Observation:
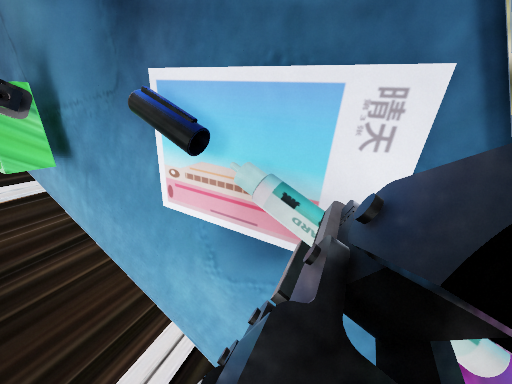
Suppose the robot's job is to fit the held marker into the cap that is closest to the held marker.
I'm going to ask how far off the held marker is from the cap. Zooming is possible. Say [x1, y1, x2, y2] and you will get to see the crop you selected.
[170, 110, 330, 270]
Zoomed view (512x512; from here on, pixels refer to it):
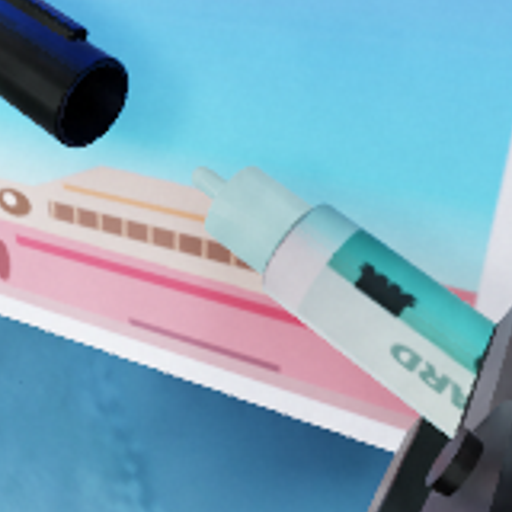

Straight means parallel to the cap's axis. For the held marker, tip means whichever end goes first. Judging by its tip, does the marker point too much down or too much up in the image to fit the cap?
up

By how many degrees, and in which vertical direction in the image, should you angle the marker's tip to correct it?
2° down

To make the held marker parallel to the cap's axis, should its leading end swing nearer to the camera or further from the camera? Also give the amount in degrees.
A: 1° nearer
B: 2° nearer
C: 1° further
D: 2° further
B

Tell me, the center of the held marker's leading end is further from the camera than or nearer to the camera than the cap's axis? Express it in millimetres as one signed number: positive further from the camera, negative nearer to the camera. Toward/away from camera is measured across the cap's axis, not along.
0
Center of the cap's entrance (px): (94, 105)
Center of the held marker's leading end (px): (194, 171)
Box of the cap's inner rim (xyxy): [62, 65, 124, 143]
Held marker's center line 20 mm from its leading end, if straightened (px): (299, 243)
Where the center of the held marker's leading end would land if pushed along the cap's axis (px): (96, 104)
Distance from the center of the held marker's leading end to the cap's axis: 0 mm
